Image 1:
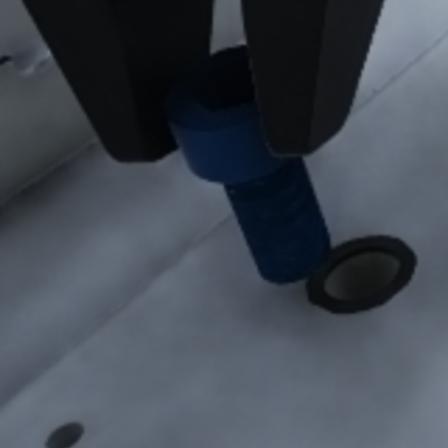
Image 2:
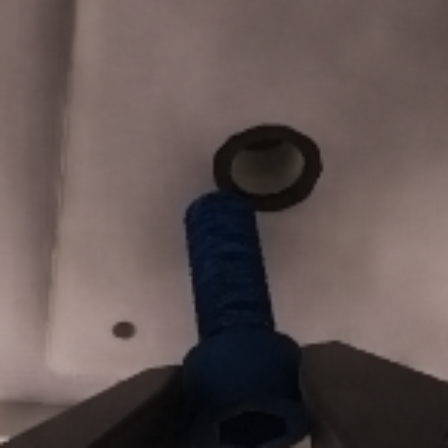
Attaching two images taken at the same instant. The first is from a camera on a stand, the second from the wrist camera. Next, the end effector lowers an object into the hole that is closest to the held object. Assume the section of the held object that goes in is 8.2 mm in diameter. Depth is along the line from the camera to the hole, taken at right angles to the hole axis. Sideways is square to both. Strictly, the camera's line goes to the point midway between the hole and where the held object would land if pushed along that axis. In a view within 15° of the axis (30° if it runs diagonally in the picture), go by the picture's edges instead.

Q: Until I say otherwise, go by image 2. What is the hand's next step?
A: Swing the object's rear end 11 degrees towards the camera, pivoting on its leading end. Move the object 6.3 mm right and 2.2 mm towards the camera. Then slide it straight in.
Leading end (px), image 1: [296, 256]
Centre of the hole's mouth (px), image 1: [361, 272]
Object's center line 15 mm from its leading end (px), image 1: [263, 170]
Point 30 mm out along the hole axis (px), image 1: [316, 60]
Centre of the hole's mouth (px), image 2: [267, 169]
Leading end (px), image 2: [219, 215]
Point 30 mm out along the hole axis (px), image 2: [301, 359]
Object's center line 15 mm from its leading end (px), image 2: [235, 321]
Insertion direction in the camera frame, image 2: [-0.02, -0.67, 0.74]
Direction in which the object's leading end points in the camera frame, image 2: [-0.08, -0.79, 0.61]
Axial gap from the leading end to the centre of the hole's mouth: 4.3 mm
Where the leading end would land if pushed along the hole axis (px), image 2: [216, 192]
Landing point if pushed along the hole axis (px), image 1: [302, 284]

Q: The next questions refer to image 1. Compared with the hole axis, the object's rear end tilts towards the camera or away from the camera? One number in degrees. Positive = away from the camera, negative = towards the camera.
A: -10
